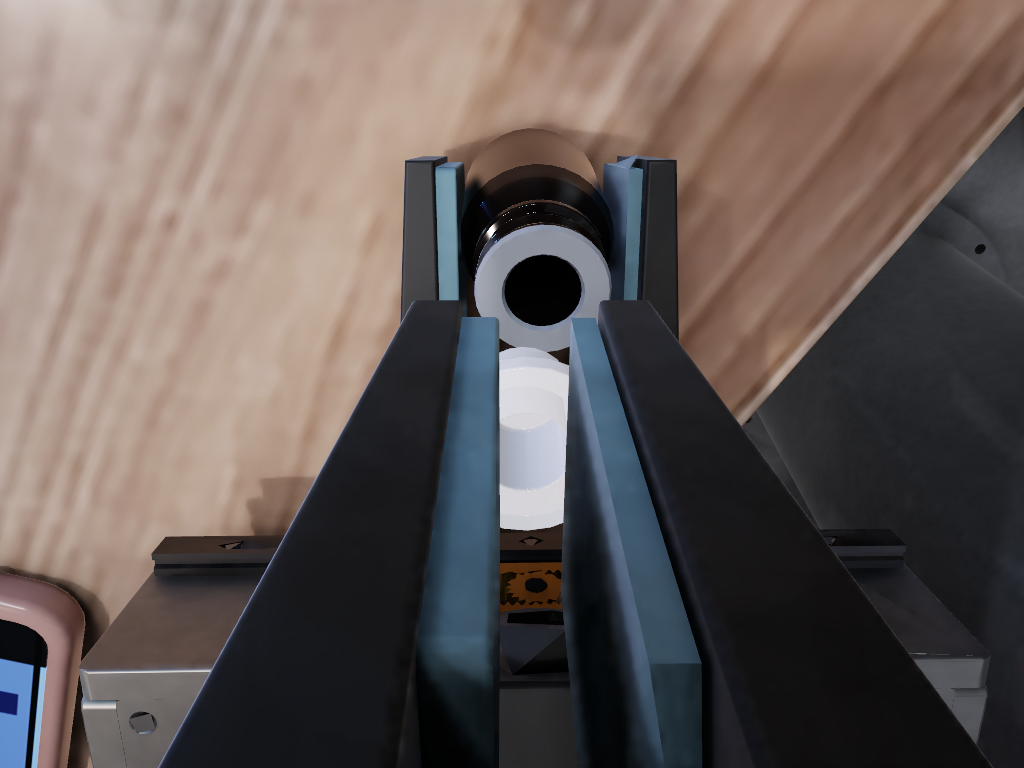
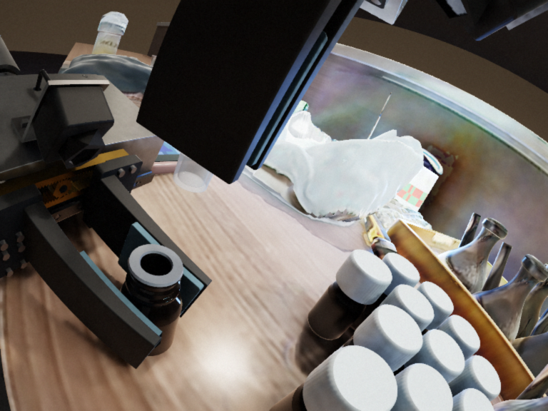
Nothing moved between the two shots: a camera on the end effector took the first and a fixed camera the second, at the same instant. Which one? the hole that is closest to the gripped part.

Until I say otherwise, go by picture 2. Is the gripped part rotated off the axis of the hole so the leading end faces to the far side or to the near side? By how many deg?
2° to the far side
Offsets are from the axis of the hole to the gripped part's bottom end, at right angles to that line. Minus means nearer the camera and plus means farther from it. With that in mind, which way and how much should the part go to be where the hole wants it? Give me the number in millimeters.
-2.0 mm
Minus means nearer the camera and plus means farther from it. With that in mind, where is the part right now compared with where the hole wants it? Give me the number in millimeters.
+2.0 mm
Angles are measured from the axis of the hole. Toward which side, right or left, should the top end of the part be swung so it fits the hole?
left
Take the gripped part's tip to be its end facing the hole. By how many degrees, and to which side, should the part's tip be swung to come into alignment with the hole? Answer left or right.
4 degrees, right
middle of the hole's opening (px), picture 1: (543, 293)
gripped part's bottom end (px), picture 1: (522, 390)
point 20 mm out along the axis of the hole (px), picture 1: (552, 363)
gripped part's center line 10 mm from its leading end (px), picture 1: (525, 439)
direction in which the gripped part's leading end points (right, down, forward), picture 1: [-0.01, -0.44, 0.90]
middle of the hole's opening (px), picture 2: (156, 262)
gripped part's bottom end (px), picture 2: (189, 182)
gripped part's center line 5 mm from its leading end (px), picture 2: (195, 166)
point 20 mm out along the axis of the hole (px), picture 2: (166, 213)
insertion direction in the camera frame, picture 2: [-0.39, 0.82, 0.41]
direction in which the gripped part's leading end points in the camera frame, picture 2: [-0.46, 0.79, 0.41]
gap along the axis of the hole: 30.6 mm
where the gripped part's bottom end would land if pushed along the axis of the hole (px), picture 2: (169, 261)
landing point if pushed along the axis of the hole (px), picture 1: (515, 275)
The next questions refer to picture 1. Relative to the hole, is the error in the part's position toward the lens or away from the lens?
Toward the lens
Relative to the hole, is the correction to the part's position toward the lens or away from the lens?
Away from the lens
